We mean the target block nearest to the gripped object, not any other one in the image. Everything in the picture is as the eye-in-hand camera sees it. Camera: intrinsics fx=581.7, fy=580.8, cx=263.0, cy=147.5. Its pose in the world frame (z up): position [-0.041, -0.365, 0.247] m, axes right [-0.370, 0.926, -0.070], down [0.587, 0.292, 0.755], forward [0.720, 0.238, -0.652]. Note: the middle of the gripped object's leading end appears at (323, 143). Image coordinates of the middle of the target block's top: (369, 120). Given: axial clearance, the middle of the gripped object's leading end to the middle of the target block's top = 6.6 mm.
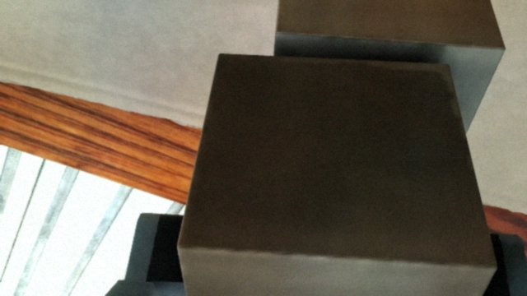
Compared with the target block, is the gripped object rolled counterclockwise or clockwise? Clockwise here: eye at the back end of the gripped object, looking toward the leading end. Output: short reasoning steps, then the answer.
Across its leading end, its midline runs from (223, 137) to (425, 148)
Matched to the target block, that would run from (223, 134) to (424, 151)
So it's rolled about 2° counterclockwise
Answer: Counterclockwise
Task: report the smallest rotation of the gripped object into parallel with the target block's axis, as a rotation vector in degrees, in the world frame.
[-2, 3, 0]
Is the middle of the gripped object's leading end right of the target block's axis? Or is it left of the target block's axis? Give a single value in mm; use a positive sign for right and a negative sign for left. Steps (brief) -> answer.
Leading end at (323, 143), target block at (369, 120)
Gap along the axis ≈ 6.6 mm
Pushed straight on, it lands at (323, 126)
Its miss has a component of 45.6 px left
Scale that way ≈ 3.46 px/mm
Offset = 45.6 / 3.46 = 13.2 mm
Answer: -13.2
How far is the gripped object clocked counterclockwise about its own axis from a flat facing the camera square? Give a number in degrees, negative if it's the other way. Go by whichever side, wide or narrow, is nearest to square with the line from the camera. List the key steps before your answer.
Across its leading end, its midline runs from (223, 137) to (425, 148)
Square to the camera, that would run from (224, 142) to (426, 143)
So it's rolled about 4° clockwise
Answer: -4
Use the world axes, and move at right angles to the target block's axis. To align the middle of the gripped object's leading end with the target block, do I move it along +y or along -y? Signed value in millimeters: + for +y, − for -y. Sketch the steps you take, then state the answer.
Move right ≈ 13.2 mm, along [-0.49, 0.87, 0.00]
Move farther from the camera ≈ -1.7 mm, along [0.87, 0.49, 0.00]
y: 13.2 × 0.87 + -1.7 × 0.49 = 10.7 mm
Answer: 10.7
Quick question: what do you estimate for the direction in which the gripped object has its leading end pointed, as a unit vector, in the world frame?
[0.05, 0.03, -1.00]
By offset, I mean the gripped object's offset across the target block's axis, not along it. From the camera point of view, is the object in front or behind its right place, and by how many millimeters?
Behind, 1.7 mm
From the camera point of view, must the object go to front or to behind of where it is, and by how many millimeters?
To front, 1.7 mm
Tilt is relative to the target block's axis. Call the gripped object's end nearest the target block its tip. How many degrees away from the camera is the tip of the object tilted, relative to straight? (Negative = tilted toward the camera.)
4°
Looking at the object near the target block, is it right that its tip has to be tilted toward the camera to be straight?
Yes
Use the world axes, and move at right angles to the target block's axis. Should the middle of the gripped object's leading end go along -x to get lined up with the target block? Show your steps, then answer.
Move right ≈ 13.2 mm, along [-0.49, 0.87, 0.00]
Move farther from the camera ≈ -1.7 mm, along [0.87, 0.49, 0.00]
x: 13.2 × -0.49 + -1.7 × 0.87 = -7.9 mm
Answer: Yes
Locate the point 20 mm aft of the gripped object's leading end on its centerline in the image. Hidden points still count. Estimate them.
(323, 196)
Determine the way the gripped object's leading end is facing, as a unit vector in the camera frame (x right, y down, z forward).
[0.08, -0.71, 0.70]
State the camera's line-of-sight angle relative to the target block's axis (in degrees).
47
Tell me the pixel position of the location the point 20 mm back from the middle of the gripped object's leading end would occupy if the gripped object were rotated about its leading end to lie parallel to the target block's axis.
(323, 199)
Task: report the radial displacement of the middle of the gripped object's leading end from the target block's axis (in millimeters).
13.3
